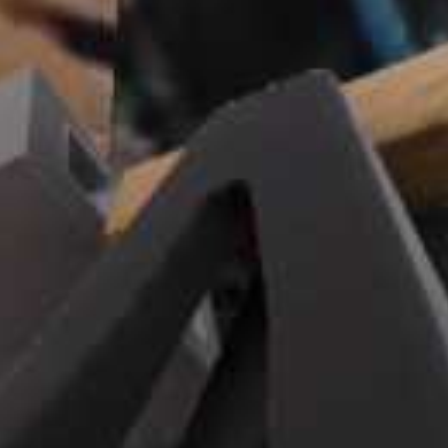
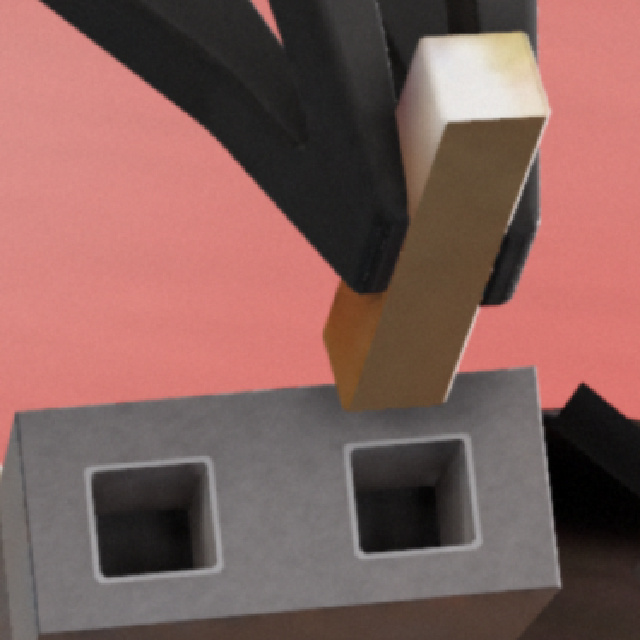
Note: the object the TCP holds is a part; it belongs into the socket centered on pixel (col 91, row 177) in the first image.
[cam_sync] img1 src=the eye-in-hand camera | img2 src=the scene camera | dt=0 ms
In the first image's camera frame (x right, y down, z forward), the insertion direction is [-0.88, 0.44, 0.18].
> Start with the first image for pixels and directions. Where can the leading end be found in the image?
(142, 225)
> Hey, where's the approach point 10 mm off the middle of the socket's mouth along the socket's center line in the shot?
(154, 144)
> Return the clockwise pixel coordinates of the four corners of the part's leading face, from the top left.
(122, 169), (178, 218), (161, 281), (101, 234)
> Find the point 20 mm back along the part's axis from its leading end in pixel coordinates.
(276, 182)
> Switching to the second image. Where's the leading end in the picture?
(382, 371)
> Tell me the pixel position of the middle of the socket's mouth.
(412, 496)
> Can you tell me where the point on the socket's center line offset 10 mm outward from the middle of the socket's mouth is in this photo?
(423, 480)
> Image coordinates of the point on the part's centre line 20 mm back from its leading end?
(423, 252)
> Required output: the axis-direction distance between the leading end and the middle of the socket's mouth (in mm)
5.7
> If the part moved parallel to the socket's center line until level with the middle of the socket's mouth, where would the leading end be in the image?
(377, 381)
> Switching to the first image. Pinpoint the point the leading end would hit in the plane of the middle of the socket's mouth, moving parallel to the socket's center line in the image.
(103, 245)
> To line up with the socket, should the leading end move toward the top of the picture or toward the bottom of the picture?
up
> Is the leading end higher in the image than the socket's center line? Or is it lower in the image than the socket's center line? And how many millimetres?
8.6 mm lower
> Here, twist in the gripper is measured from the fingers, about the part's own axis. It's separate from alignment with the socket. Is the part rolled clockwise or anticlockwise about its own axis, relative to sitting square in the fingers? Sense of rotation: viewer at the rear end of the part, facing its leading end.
clockwise
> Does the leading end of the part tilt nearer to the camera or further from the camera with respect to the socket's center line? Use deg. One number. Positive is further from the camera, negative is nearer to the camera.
+25.8
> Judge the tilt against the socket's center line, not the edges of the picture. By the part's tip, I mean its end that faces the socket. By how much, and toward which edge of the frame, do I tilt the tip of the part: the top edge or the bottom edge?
5.4° toward the bottom edge
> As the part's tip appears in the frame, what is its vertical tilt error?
Tip tilted up
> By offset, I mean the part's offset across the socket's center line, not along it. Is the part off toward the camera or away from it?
toward
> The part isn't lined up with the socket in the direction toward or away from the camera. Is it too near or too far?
Too near
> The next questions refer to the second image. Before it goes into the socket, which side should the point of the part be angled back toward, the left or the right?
It should be angled back toward the right.
